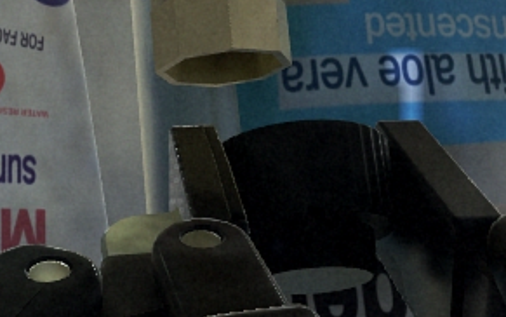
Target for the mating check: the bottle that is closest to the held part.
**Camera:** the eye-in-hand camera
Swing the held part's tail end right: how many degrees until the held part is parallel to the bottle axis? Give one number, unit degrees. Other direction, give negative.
-0.8
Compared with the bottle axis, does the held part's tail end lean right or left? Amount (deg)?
0.8° right
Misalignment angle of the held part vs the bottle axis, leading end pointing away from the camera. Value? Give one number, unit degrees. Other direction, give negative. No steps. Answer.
8.1
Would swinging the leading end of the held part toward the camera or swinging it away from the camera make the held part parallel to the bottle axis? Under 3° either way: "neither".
Toward
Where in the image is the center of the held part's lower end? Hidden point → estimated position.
[296, 150]
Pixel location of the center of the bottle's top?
[223, 68]
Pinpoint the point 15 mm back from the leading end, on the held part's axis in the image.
[308, 244]
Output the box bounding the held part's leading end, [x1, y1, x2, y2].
[208, 117, 386, 179]
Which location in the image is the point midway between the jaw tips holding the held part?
[287, 177]
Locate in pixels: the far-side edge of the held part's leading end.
[297, 178]
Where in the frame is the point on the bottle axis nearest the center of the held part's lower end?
[231, 157]
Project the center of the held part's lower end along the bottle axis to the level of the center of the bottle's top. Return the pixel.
[286, 61]
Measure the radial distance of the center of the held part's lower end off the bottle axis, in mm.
10
